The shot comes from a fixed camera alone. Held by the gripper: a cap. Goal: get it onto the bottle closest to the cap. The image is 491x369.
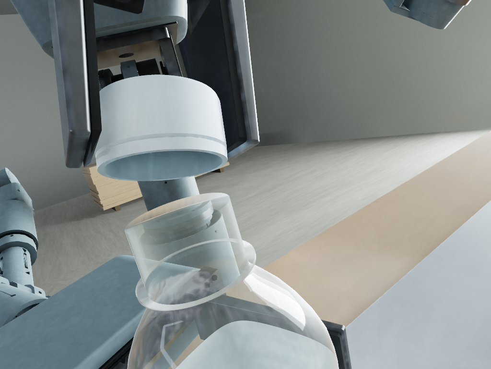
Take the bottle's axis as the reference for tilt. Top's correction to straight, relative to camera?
20° toward the camera.
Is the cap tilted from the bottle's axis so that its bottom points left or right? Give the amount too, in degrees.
left, 12°
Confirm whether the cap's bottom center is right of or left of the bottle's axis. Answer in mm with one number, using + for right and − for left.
0
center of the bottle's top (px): (178, 211)
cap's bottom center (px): (165, 167)
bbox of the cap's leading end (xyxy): [97, 148, 227, 181]
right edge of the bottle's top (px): (228, 194)
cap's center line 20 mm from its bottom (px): (159, 105)
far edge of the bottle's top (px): (175, 200)
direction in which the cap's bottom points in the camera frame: [0.14, 0.98, -0.16]
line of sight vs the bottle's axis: 76°
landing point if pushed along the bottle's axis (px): (179, 210)
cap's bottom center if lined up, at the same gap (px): (164, 168)
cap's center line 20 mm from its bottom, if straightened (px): (144, 100)
